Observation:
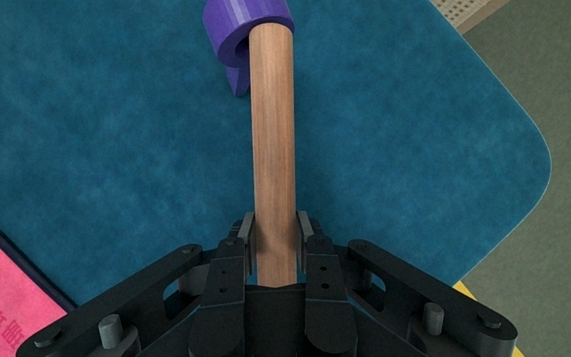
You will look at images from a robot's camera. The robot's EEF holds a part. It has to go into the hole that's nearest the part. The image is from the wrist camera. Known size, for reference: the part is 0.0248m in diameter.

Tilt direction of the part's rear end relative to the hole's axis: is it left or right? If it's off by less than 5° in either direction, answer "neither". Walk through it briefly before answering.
Leading end at (270, 32)
50 mm back along its center line: (273, 121)
If it were straight, that would be at (302, 115)
The difference has a component of 29.8 px left
At about 1.71 px/mm, that's 29.8 / 1.71 = 17.4 mm
Its rear end leans asin(17.4 / 50) = 20° that way, so its leading end points right
Final answer: Left
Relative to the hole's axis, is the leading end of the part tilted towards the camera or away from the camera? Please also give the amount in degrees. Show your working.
If it were straight, the part would be seen about 63° from end-on
It's seen about 64° from end-on
Its rear end leans 64 - 63 = 1° away from the camera, so its leading end points towards the camera
Final answer: Towards, 1°
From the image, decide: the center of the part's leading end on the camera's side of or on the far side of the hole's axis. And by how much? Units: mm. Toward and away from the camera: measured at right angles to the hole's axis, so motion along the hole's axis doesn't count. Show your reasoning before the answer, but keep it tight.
Leading end at (270, 32), hole at (256, 45)
Gap along the axis ≈ 4.8 mm
Pushed straight in, it lands at (267, 24)
Its miss has a component of 14.3 px towards the camera
Scale that way ≈ 0.88 px/mm
Offset = 14.3 / 0.88 = 16.2 mm
Final answer: Camera's side, 16.2 mm
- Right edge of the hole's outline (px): (278, 35)
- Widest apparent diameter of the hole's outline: 48 px
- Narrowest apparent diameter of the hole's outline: 24 px
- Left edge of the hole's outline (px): (235, 55)
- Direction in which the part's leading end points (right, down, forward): [-0.02, -0.99, -0.10]
